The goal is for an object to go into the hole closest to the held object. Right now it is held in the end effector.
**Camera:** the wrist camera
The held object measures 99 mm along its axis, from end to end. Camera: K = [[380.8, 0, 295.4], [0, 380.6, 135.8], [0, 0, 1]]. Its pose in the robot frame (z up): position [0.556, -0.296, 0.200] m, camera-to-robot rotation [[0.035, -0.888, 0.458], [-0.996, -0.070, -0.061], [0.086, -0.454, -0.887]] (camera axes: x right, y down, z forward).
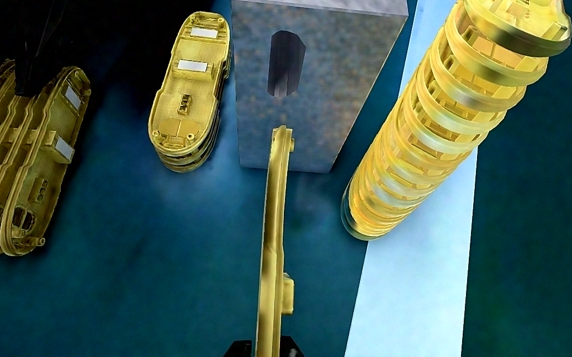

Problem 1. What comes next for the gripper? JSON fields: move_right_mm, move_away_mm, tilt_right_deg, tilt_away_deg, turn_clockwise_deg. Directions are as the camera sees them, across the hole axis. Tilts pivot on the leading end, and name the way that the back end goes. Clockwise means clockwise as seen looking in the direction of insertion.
{"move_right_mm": 0.0, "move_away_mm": 3.1, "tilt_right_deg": 0, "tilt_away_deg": -12, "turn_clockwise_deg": 0}

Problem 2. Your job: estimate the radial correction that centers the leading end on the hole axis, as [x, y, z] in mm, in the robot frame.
[0.0, -0.1, -3.1]

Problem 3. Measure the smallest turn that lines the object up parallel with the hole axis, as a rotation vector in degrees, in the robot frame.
[0, 12, -1]

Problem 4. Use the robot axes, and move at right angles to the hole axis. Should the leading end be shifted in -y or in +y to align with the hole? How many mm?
-y, 0.1 mm

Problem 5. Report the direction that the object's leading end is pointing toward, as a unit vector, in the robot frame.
[0.98, 0.01, 0.21]

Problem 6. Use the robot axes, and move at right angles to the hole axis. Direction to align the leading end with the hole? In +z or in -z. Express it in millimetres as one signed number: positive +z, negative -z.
-3.1

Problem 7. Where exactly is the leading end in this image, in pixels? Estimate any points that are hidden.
(281, 129)

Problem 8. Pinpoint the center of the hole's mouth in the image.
(285, 68)

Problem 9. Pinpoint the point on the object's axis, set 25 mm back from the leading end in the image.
(277, 212)

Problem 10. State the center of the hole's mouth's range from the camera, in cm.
13.3 cm

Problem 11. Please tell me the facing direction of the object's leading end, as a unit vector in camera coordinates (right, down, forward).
[0.04, -0.96, 0.26]

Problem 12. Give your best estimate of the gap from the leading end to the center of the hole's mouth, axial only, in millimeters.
25.6 mm

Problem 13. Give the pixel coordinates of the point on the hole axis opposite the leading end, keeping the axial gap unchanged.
(281, 134)

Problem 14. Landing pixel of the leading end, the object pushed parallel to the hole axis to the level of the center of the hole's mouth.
(285, 62)
